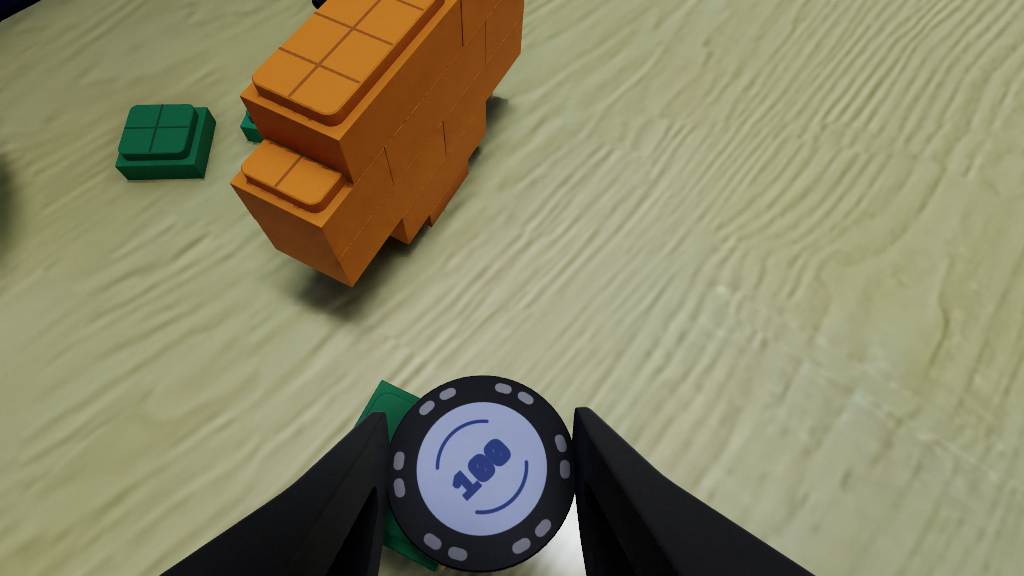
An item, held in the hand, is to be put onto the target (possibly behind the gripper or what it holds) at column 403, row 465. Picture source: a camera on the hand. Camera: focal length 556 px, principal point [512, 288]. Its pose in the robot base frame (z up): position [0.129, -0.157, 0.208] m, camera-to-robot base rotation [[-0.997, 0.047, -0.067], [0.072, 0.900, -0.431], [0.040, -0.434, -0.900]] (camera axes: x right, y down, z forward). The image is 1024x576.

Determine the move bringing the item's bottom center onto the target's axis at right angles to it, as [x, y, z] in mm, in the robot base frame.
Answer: [17.2, -2.3, 0.0]
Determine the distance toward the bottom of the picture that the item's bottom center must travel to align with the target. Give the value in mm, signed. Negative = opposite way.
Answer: -1.1
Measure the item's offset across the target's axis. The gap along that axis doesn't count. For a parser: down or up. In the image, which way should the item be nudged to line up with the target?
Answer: up
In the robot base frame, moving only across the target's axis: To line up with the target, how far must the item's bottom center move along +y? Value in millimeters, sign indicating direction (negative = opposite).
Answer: -2.3
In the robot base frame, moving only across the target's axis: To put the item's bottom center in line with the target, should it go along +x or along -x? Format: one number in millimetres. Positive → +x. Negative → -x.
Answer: 17.2
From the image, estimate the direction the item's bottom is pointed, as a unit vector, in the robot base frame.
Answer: [0.01, 0.08, -1.00]
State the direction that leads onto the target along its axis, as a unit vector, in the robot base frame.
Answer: [0.00, 0.00, -1.00]
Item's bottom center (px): [481, 468]
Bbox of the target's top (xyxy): [317, 386, 484, 554]
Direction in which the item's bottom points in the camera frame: [-0.04, 0.50, 0.86]
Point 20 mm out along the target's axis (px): [388, 450]
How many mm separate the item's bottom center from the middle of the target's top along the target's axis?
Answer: Can't tell exactly when looking along the axis: about 3 to 17 mm. A side view would settle it.
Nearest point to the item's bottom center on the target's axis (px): [400, 462]
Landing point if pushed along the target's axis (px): [482, 471]
